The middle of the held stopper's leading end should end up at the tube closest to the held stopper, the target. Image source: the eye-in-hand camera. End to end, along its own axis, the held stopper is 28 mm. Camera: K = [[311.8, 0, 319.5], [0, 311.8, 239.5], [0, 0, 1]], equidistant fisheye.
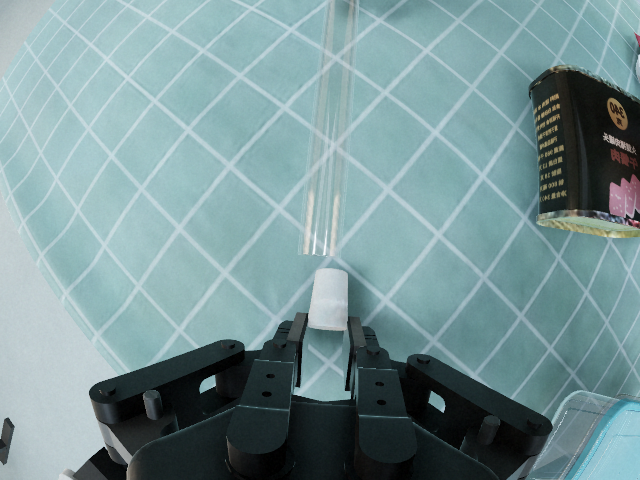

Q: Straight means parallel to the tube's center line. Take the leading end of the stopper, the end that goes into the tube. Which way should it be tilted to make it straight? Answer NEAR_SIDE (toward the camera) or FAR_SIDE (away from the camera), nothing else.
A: NEAR_SIDE
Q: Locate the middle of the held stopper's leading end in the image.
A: [331, 272]
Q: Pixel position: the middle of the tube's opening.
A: [319, 256]
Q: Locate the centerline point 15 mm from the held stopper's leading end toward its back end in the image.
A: [329, 301]
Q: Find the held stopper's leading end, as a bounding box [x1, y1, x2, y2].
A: [315, 267, 347, 276]
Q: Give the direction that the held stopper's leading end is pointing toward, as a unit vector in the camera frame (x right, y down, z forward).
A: [0.09, -0.93, 0.36]
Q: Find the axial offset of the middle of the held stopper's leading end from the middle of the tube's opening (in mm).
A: 8
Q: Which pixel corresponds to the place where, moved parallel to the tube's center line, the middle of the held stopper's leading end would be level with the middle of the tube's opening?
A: [333, 257]
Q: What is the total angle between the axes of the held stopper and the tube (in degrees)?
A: 19
